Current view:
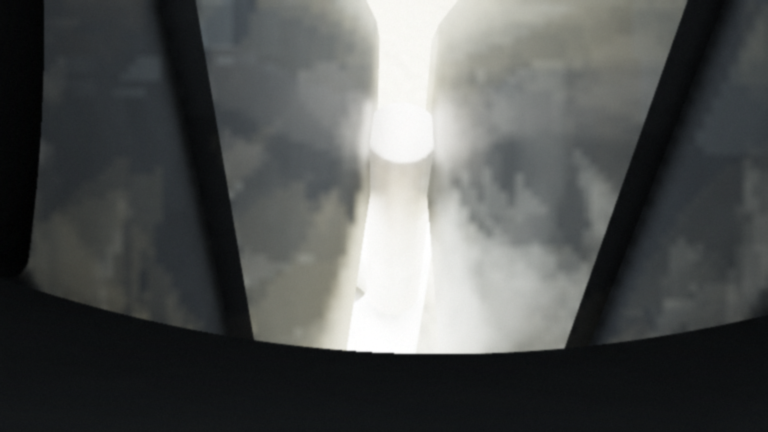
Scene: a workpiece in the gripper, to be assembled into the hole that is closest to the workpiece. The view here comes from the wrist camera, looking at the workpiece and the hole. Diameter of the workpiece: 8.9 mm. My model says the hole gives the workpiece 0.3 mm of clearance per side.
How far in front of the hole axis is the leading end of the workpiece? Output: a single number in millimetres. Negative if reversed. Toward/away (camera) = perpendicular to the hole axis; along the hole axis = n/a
4.2
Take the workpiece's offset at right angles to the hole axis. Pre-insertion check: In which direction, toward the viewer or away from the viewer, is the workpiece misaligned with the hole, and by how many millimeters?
Toward the viewer, 4.2 mm
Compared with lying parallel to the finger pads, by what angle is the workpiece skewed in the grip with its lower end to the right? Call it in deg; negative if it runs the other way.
0
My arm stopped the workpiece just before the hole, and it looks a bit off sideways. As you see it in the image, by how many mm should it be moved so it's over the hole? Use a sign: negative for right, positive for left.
+8.8 mm
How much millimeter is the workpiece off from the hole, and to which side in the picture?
8.8 mm to the right
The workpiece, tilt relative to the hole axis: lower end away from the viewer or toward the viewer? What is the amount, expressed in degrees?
1° toward
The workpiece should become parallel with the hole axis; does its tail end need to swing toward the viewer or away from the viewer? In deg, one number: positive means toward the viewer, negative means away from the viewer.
1
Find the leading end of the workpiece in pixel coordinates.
x=392, y=291
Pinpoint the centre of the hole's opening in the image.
x=341, y=277
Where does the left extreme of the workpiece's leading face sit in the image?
x=366, y=291
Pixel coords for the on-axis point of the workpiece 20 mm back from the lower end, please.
x=395, y=237
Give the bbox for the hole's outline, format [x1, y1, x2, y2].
[312, 251, 370, 304]
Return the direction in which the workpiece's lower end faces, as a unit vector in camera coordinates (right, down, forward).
[-0.01, 0.48, 0.88]
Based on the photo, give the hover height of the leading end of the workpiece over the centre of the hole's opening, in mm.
3.6
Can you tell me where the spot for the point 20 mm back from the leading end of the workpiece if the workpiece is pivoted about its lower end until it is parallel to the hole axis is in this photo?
x=396, y=239
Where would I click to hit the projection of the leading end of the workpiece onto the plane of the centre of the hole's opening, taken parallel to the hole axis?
x=392, y=299
